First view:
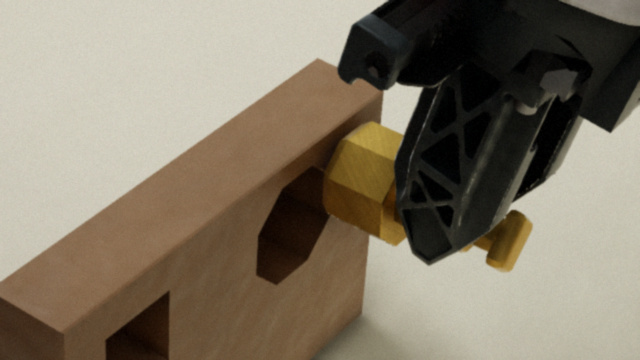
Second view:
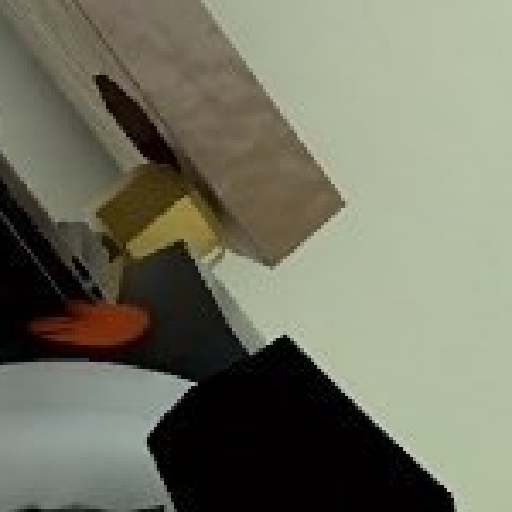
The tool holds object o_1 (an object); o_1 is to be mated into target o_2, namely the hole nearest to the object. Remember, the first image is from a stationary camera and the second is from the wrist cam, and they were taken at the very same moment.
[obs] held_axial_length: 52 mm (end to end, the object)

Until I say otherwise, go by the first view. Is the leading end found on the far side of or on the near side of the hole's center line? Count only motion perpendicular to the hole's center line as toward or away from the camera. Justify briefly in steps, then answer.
The first view: leading end at (347, 167), hole at (295, 225)
The second view: leading end at (190, 202), hole at (138, 129)
Let g be the gap along the axis, d the offset away from the first view's camera, and s the offset downward in the first view
s ≈ -19.2 mm
In the first view it looks 5.3 mm out along the axis: 0.9 g + 0.44 d + 0.01 s = 5.3
In the second view it looks 20.0 mm across the axis (down is positive): 0.61 d - 0.79 s = 20.0
Solving: g = 2.2 mm, d = 7.9 mm
Final answer: far side

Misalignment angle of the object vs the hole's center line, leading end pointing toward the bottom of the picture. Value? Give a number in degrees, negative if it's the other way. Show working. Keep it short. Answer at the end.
Leading end at (347, 167)
50 mm back along its center line: (513, 243)
If it were straight, that would be at (513, 248)
The difference has a component of 4.2 px toward the top of the picture
At about 4.08 px/mm, that's 4.2 / 4.08 = 1.0 mm
Its back end leans asin(1.0 / 50) = 1° that way, so its leading end points toward the bottom of the picture
Final answer: +1

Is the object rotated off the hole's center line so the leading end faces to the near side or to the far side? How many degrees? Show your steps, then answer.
If it were straight, the object would be seen about 64° from end-on
It's seen about 63° from end-on
Its back end leans 64 - 63 = 1° to the near side, so its leading end points to the far side
Final answer: 1° to the far side
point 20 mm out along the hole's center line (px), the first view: (359, 258)
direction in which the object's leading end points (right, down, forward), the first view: [-0.80, -0.38, 0.46]
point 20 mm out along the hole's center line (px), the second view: (71, 182)
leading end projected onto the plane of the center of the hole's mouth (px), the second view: (197, 195)
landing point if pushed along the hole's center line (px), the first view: (340, 164)

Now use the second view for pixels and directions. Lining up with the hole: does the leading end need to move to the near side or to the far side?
far side

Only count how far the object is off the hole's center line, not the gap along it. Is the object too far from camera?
No
